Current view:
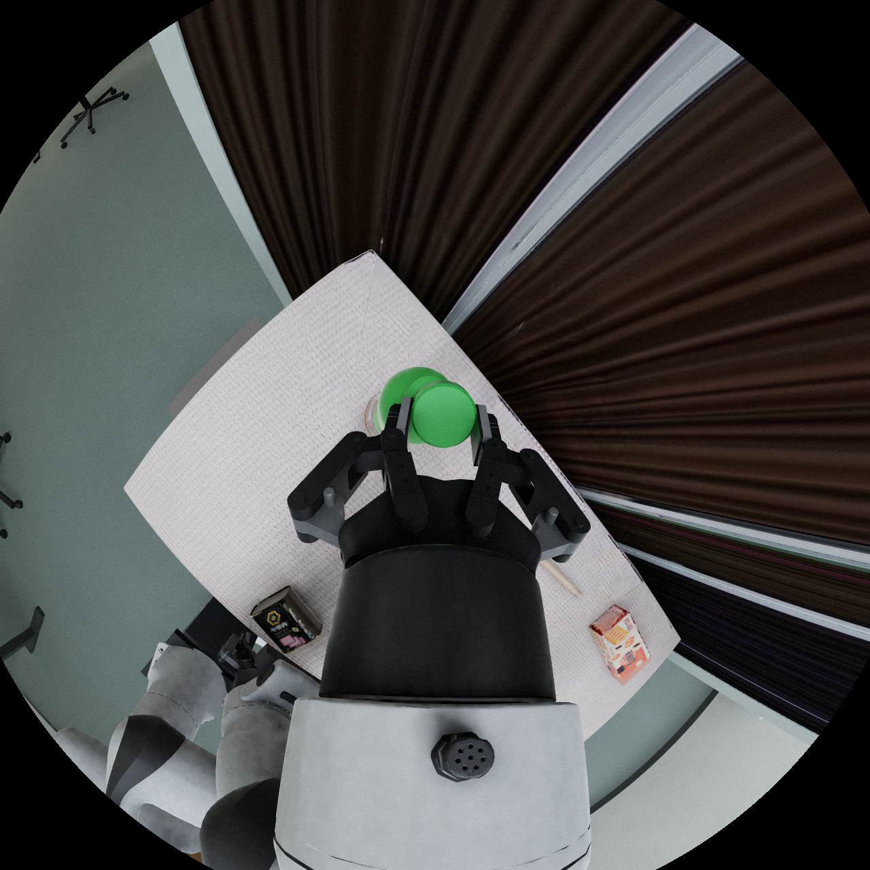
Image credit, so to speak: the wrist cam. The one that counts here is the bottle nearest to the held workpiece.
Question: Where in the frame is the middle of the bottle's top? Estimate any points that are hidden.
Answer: [430, 399]

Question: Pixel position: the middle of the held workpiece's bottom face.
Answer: [443, 410]

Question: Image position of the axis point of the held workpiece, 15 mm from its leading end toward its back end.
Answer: [444, 416]

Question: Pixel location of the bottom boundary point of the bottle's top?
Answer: [430, 424]

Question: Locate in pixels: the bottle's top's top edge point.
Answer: [430, 375]

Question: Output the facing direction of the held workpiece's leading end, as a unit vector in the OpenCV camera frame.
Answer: [-0.02, -0.28, 0.96]

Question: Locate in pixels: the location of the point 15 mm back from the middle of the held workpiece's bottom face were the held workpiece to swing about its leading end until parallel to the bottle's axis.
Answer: [448, 409]

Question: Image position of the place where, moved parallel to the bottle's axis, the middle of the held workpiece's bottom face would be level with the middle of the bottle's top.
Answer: [439, 411]

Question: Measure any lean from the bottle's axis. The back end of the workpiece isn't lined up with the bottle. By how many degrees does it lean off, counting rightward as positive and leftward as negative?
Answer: -11°

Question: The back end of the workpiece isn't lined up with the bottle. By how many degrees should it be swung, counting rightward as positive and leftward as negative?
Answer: +11°

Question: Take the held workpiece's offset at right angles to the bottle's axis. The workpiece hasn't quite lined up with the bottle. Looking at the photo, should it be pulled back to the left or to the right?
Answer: It should be pulled back to the left.

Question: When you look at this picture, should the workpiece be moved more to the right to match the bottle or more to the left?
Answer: left

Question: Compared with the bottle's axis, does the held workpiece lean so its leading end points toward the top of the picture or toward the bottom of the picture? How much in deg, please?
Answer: up, 16 degrees

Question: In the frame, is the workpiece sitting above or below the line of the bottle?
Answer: Below

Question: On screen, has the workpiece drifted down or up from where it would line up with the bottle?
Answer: Down
